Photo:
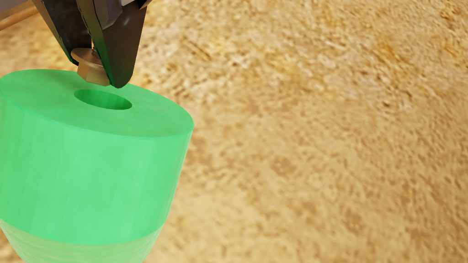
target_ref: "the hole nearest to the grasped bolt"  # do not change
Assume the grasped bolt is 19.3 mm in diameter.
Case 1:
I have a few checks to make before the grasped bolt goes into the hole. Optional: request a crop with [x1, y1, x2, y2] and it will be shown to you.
[10, 0, 160, 150]
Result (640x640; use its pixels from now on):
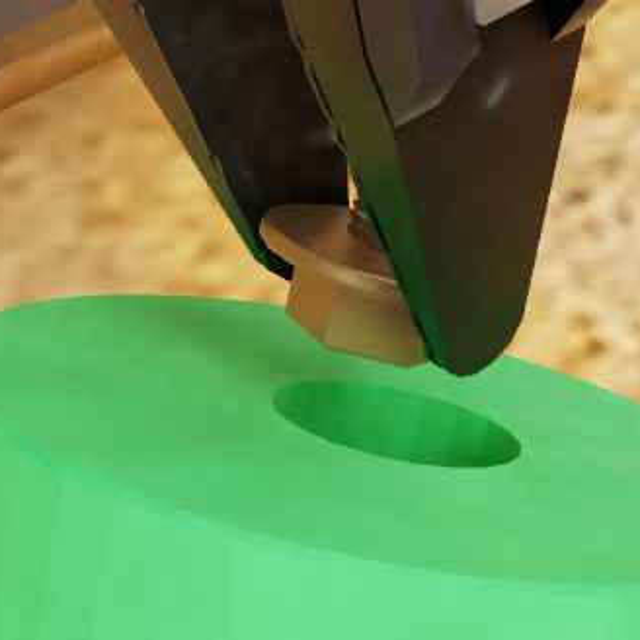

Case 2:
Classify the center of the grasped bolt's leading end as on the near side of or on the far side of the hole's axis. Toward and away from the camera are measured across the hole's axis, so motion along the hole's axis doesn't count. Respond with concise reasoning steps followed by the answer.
Leading end at [368, 339], hole at [399, 422]
Gap along the axis ≈ 7.8 mm
Pushed straight in, it lands at [349, 429]
Its miss has a component of 16.6 px to the near side
Scale that way ≈ 3.46 px/mm
Offset = 16.6 / 3.46 = 4.8 mm
Final answer: Near side

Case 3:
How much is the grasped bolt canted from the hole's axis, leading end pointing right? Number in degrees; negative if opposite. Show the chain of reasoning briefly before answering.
Leading end at [368, 339]
10 mm back along its center line: [397, 222]
If it were straight, that would be at [393, 219]
The difference has a component of 4.3 px right
At about 13.32 px/mm, that's 4.3 / 13.32 = 0.3 mm
Its tail end leans asin(0.3 / 10) = 2° that way, so its leading end points left
Final answer: -2

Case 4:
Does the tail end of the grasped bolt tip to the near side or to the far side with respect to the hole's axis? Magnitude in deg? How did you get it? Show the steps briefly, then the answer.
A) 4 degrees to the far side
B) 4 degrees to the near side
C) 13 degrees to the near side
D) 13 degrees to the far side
If it were straight, the grasped bolt would be seen about 76° from end-on
It's seen about 72° from end-on
Its tail end leans 76 - 72 = 4° to the near side, so its leading end points to the far side
Final answer: B
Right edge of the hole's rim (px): [522, 449]
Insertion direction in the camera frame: [-0.29, 0.91, 0.28]
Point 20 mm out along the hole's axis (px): [448, 195]
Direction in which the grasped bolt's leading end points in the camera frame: [-0.33, 0.89, 0.32]
